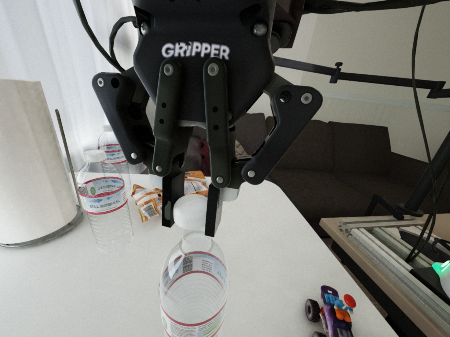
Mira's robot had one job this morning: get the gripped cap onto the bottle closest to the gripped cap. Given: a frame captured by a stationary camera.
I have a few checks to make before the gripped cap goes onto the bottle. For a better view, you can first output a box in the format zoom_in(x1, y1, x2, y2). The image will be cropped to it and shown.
zoom_in(150, 160, 250, 260)
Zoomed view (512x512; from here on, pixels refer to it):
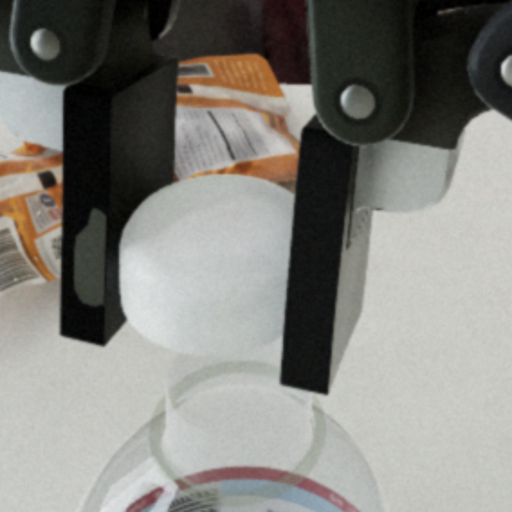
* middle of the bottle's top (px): (241, 377)
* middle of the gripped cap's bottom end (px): (220, 286)
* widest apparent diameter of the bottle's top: 149 px
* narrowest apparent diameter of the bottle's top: 110 px
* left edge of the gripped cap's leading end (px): (121, 289)
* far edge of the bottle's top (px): (242, 325)
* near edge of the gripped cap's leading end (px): (216, 358)
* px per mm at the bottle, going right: 6.6
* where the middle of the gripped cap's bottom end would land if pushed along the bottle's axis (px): (218, 364)
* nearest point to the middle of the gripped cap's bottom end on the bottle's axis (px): (244, 298)
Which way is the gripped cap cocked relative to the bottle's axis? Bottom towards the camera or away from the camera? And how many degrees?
1° away
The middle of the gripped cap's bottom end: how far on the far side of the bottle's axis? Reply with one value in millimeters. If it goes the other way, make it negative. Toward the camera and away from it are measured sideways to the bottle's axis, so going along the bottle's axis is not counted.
2.7
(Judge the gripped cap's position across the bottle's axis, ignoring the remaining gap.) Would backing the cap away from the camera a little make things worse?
Yes
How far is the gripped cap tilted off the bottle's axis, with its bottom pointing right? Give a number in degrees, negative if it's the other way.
1
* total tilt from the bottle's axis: 1°
